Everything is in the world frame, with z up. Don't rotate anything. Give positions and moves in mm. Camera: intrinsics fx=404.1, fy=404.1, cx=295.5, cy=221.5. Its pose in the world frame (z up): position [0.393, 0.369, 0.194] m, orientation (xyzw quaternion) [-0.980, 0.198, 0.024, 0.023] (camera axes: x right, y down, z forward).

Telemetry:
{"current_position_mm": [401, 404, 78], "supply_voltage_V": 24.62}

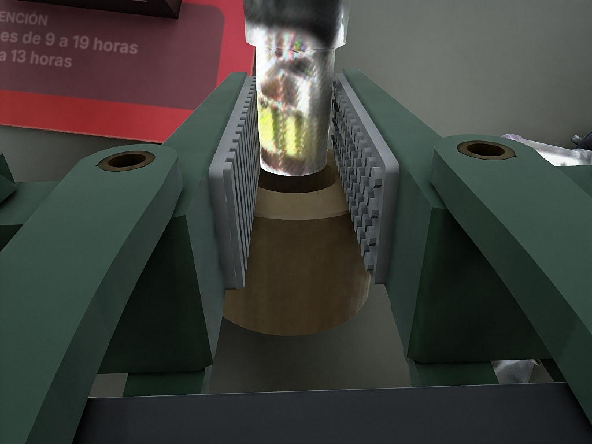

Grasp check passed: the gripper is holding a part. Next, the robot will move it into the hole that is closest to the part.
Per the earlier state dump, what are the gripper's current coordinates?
[401, 404, 78]

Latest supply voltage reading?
24.62 V

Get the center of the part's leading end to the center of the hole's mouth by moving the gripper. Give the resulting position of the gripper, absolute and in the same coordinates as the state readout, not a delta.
[399, 400, 83]
